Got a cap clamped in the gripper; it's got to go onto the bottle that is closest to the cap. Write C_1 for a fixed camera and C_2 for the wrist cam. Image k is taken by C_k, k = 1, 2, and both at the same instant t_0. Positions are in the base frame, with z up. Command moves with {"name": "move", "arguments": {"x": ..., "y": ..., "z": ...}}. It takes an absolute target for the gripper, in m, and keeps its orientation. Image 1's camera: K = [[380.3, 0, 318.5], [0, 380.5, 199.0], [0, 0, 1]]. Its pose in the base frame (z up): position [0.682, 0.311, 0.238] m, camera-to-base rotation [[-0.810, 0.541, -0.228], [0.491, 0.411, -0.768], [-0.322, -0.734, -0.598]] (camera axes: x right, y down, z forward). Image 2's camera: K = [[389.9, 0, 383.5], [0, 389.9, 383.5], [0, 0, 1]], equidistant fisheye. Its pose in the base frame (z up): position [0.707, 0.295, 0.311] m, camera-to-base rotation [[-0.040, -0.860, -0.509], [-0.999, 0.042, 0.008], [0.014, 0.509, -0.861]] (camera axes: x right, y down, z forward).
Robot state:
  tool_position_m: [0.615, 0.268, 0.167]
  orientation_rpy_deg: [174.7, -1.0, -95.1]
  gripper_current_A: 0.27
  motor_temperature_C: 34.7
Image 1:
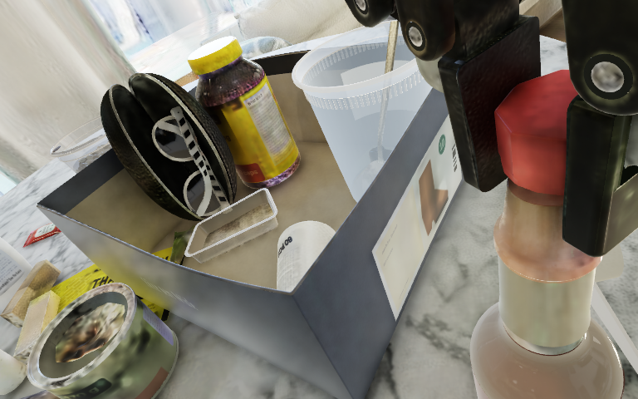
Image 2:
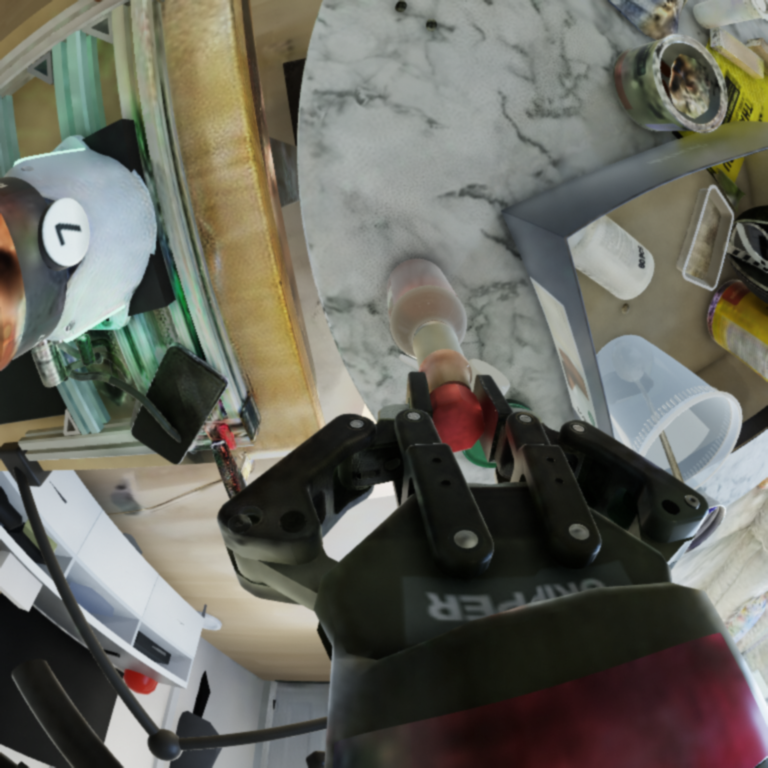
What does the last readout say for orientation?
[174.7, -1.0, -95.1]

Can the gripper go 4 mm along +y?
{"name": "move", "arguments": {"x": 0.615, "y": 0.272, "z": 0.167}}
